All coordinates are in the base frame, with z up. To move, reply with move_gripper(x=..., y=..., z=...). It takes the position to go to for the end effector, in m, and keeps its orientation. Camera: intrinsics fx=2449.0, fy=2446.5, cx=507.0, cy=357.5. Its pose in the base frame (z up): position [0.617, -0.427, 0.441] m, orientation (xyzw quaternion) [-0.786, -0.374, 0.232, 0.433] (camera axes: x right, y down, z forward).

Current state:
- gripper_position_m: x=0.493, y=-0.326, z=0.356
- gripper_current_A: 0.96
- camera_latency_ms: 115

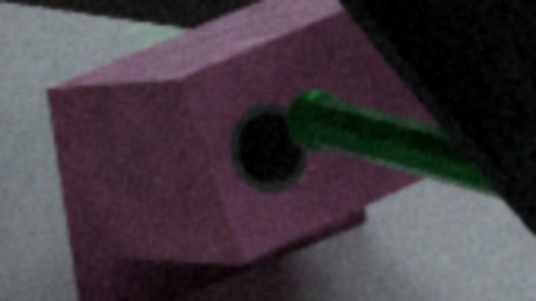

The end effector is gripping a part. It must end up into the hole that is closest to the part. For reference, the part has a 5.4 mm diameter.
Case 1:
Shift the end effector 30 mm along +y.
move_gripper(x=0.493, y=-0.296, z=0.356)
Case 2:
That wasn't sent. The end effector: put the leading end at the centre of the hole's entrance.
move_gripper(x=0.488, y=-0.326, z=0.351)
